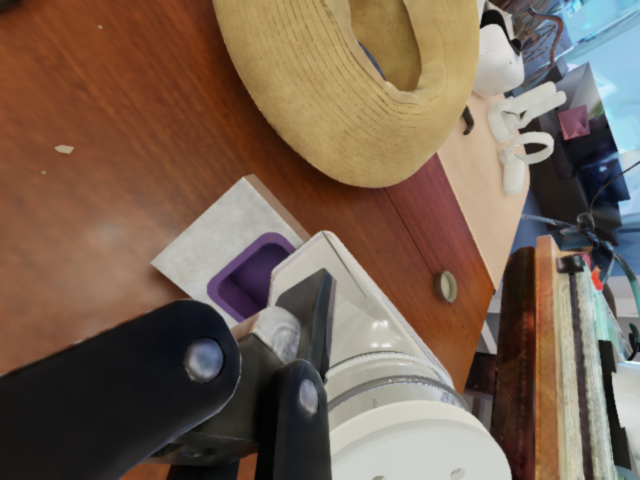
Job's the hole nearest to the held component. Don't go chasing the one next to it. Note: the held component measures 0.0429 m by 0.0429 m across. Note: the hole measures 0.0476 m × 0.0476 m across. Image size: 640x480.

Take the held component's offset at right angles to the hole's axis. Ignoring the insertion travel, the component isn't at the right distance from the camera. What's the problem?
It's too close to the camera.
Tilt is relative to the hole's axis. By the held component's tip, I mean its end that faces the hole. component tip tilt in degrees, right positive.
-3.3
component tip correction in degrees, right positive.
3.3
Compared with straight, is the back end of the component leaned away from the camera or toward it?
Toward the camera
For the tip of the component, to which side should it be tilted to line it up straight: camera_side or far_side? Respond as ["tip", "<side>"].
["tip", "camera_side"]
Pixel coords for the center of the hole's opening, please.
[271, 291]
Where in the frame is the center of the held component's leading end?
[319, 275]
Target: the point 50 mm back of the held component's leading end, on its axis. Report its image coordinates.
[338, 328]
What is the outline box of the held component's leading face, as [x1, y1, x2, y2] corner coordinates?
[266, 224, 369, 322]
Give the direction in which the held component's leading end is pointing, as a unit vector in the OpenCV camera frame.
[-0.14, -0.26, 0.96]
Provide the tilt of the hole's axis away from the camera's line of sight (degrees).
29.4 degrees
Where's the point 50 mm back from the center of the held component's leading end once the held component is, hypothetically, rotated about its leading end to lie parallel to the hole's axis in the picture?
[330, 333]
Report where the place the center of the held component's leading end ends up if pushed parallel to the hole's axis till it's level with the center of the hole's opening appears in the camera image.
[319, 273]
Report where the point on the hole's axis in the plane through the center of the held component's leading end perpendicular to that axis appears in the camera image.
[270, 294]
